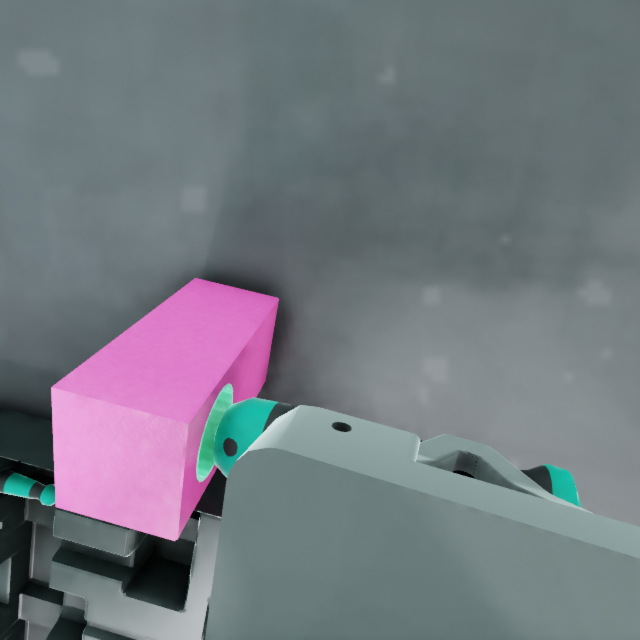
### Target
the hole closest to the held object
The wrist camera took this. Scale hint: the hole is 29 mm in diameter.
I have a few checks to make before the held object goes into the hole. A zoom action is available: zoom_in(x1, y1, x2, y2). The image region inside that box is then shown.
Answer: zoom_in(130, 340, 310, 520)
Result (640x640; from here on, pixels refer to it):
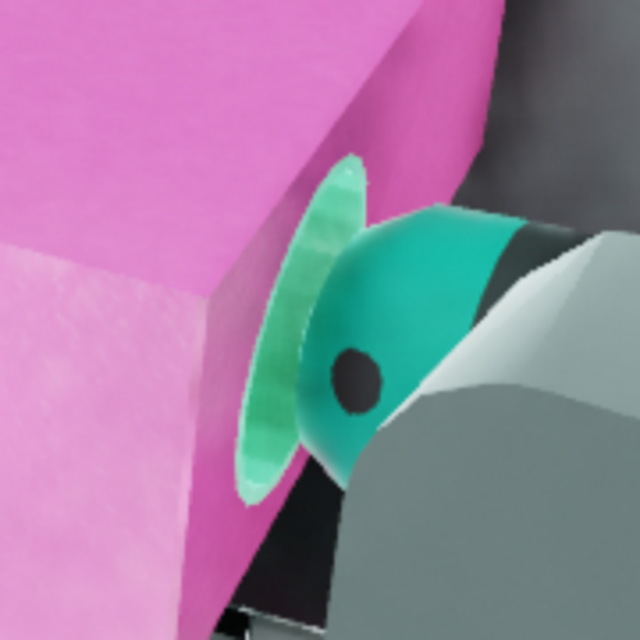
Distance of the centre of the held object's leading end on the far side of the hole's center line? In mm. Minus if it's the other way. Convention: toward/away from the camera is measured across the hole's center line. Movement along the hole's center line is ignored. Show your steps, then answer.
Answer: Leading end at (321, 332), hole at (306, 326)
Gap along the axis ≈ 2.1 mm
Pushed straight in, it lands at (299, 326)
Its miss has a component of 6.3 px closer to the camera
Scale that way ≈ 2.48 px/mm
Offset = 6.3 / 2.48 = 2.5 mm
Final answer: -2.5
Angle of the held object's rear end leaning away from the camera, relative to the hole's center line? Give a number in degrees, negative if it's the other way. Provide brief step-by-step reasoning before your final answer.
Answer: If it were straight, the held object would be seen about 78° from end-on
It's seen about 72° from end-on
Its rear end leans 78 - 72 = 6° closer to the camera, so its leading end points farther from the camera
Final answer: -6
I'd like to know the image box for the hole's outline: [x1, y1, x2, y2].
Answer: [242, 171, 361, 487]
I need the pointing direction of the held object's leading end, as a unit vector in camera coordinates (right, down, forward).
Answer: [-0.97, -0.19, 0.18]
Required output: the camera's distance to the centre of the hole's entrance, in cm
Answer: 17.1 cm
